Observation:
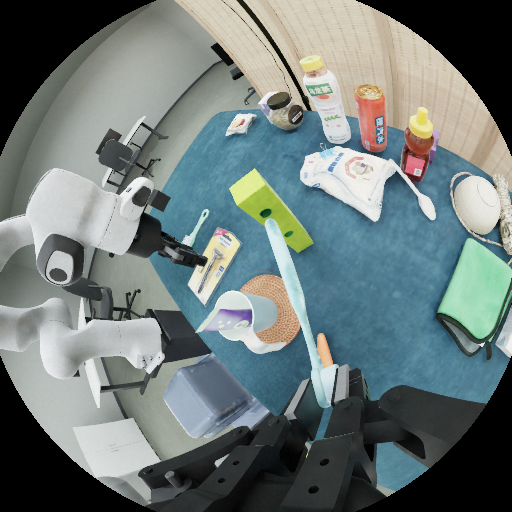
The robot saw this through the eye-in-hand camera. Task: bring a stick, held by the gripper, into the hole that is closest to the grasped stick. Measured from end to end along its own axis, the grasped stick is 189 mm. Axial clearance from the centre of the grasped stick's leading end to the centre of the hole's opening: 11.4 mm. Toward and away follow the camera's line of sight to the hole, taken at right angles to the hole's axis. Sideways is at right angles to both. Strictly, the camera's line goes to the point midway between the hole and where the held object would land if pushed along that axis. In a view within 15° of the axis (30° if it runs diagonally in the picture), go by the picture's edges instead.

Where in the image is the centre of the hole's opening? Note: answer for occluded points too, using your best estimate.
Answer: (265, 213)
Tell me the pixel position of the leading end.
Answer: (269, 220)
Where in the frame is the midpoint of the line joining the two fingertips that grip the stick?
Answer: (330, 390)
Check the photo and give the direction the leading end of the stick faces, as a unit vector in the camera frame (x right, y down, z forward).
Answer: [-0.14, -0.68, 0.72]
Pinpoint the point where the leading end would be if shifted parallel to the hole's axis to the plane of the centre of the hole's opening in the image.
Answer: (265, 213)
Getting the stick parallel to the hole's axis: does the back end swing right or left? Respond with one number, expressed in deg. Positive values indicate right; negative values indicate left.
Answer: 4
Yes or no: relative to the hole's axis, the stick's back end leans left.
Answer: Yes
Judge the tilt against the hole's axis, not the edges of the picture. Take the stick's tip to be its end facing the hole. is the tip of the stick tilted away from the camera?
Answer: yes
